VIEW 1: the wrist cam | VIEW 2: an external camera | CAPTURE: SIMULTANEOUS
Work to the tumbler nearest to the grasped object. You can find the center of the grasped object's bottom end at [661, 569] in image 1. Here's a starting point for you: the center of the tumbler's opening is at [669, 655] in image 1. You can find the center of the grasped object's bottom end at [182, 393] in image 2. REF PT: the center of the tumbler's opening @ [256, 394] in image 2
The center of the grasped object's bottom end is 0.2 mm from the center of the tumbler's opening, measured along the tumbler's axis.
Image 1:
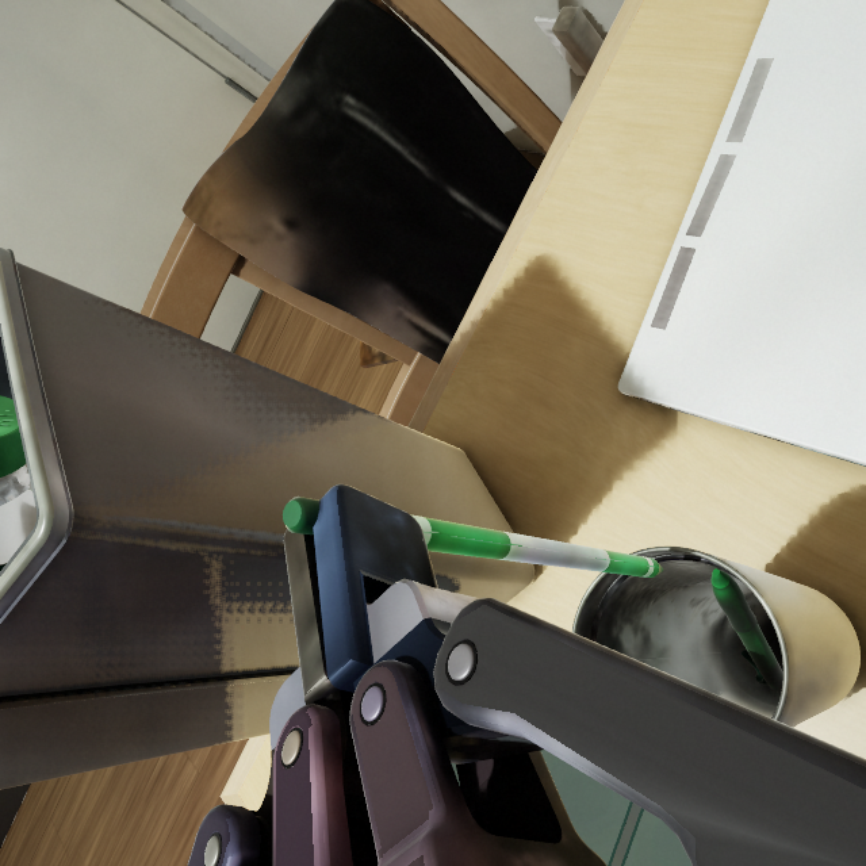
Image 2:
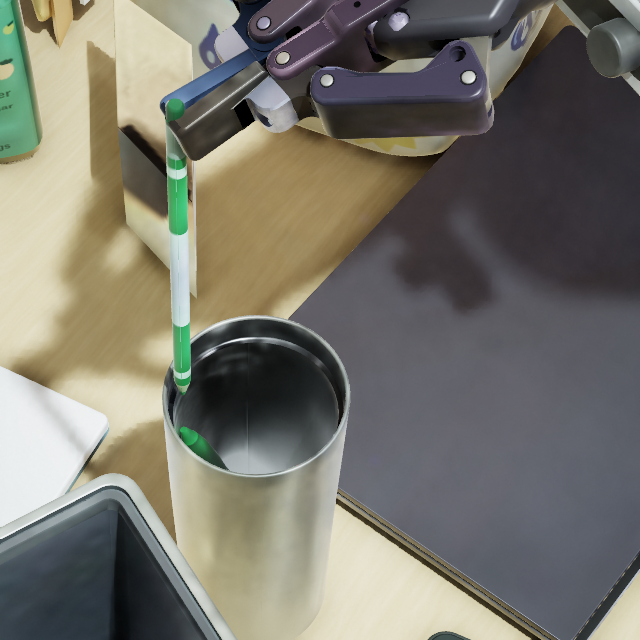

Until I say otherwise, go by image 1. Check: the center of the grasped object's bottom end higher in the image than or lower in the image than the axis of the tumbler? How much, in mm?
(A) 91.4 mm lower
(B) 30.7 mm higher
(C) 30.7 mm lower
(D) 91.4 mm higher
B
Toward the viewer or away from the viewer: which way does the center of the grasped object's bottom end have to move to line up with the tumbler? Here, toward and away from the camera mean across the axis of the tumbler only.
Toward
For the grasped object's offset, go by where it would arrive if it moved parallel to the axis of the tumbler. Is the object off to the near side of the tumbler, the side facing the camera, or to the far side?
far
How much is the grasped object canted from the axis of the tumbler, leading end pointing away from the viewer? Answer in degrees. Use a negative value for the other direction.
0
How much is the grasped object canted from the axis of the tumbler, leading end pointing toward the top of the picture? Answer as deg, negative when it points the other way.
1
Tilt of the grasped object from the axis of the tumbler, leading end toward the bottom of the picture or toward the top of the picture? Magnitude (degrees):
Up, 1°
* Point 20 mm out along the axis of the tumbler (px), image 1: [649, 656]
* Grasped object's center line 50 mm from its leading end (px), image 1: [607, 561]
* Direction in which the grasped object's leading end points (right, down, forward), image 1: [0.59, 0.20, 0.78]
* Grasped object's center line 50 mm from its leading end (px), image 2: [181, 328]
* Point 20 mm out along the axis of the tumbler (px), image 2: [256, 369]
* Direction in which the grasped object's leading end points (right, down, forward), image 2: [-0.05, 0.56, 0.83]
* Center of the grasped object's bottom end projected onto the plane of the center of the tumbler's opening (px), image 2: [182, 394]
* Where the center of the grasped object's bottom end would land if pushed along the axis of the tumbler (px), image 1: [661, 569]
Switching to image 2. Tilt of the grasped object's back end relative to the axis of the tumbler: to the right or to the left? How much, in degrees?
Right, 1°
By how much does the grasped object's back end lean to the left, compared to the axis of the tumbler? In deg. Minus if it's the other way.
-1
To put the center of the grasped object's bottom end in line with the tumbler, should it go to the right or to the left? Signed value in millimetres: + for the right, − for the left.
30.9
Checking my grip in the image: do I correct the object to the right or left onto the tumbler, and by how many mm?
Right, 30.9 mm
